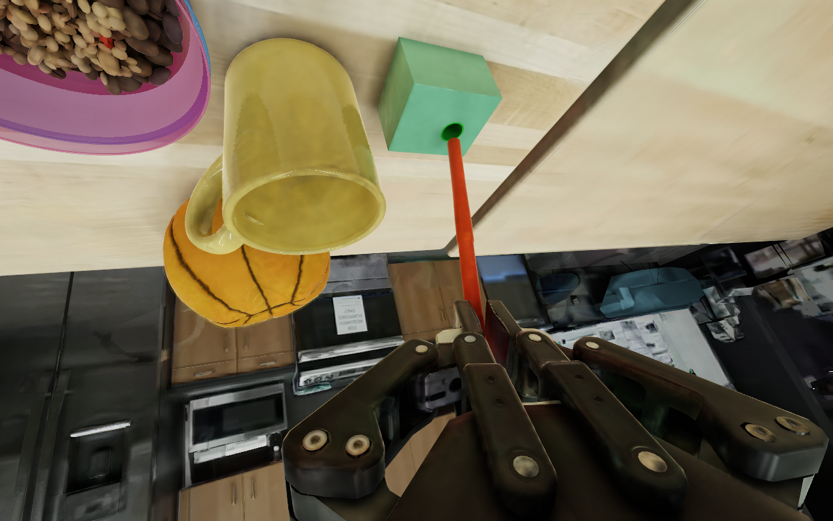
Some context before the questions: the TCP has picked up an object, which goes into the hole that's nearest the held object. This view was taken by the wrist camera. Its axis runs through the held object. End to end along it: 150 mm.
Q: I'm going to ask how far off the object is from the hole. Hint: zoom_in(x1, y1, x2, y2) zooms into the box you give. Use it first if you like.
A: zoom_in(400, 90, 500, 190)
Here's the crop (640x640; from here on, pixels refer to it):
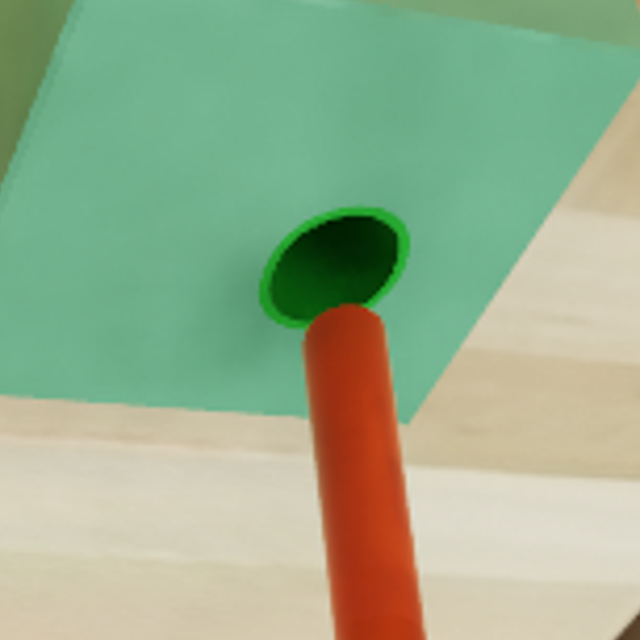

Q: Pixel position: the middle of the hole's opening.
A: (333, 270)

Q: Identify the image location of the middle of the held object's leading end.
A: (343, 341)

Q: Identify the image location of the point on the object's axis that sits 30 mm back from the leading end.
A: (368, 543)

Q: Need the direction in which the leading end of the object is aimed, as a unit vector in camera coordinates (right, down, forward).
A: [-0.03, -0.87, 0.50]

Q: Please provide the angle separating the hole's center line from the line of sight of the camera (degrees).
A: 50 degrees

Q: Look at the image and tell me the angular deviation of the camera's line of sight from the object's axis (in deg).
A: 41 degrees

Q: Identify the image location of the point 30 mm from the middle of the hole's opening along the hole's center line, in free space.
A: (412, 482)

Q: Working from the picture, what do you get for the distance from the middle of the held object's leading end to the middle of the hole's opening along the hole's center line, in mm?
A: 10 mm

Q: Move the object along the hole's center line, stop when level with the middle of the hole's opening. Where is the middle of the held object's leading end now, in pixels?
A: (319, 275)

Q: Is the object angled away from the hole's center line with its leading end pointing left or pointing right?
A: right

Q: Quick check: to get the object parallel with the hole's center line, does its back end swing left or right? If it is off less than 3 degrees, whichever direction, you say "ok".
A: right

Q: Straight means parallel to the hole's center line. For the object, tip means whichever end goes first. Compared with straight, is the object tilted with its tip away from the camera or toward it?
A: It's tilted with its tip away from the camera.
